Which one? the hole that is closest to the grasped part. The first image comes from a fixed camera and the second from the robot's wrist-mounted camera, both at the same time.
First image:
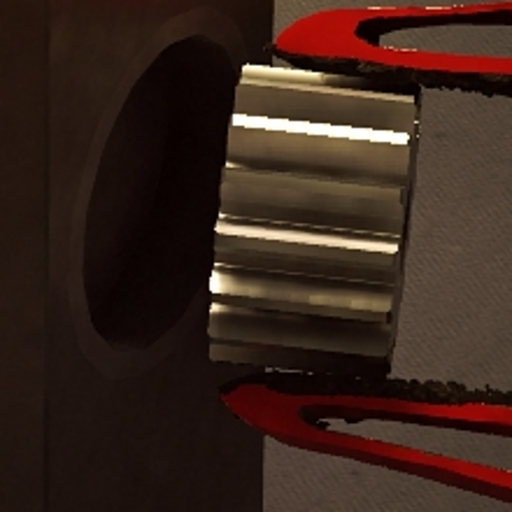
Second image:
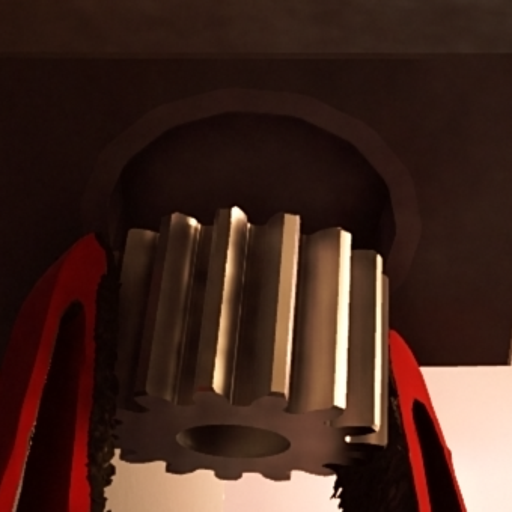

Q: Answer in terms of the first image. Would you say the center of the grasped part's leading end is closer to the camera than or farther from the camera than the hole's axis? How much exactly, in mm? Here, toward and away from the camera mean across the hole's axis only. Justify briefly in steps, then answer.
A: The first image: leading end at [227, 212], hole at [164, 194]
The second image: leading end at [250, 272], hole at [252, 230]
Let g be the gap along the axis, d the offset away from the first image's camera, and s the offset downward in the first image
s ≈ 0.2 mm
In the first image it looks 9.2 mm out along the axis: 0.9 g + 0.43 d = 9.2
In the second image it looks 0.1 mm across the axis (right is positive): -0.44 d - 0.9 s = 0.1
Solving: g = 10.5 mm, d = -0.6 mm
Answer: Closer, 0.6 mm

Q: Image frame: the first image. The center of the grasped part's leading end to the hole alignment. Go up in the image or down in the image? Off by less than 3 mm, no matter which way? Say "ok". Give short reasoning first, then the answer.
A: Leading end at [227, 212], hole at [164, 194]
Gap along the axis ≈ 10.5 mm
Pushed straight in, it lands at [162, 194]
Its miss has a component of 1.1 px down in the image
Scale that way ≈ 7.03 px/mm
Offset = 1.1 / 7.03 = 0.2 mm
Answer: ok

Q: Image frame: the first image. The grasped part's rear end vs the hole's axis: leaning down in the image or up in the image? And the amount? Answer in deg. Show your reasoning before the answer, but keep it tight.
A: Leading end at [227, 212]
20 mm back along its center line: [367, 228]
If it were straight, that would be at [352, 246]
The difference has a component of 21.8 px up in the image
At about 7.12 px/mm, that's 21.8 / 7.12 = 3.1 mm
Its rear end leans asin(3.1 / 20) = 9° that way, so its leading end points down in the image
Answer: Up, 9°

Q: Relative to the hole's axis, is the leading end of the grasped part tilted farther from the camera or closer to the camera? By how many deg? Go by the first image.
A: Closer, 21°
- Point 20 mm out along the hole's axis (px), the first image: [288, 228]
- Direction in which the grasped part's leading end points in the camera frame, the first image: [-0.99, -0.11, 0.09]
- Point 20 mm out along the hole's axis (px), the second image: [245, 321]
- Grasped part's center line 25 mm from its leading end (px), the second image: [233, 439]
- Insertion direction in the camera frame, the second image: [-0.03, -0.53, 0.85]
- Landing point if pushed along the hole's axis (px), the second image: [253, 227]

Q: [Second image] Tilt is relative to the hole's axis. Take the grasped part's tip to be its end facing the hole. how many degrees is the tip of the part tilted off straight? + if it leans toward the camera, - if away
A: +22°

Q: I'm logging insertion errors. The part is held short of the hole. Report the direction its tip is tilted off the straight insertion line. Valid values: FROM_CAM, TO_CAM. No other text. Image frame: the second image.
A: TO_CAM

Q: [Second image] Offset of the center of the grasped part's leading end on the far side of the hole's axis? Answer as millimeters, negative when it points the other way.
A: -0.6

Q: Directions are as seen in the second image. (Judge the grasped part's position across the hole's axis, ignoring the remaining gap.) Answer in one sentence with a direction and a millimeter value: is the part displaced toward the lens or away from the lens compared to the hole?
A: It is displaced 0.6 mm toward the lens.
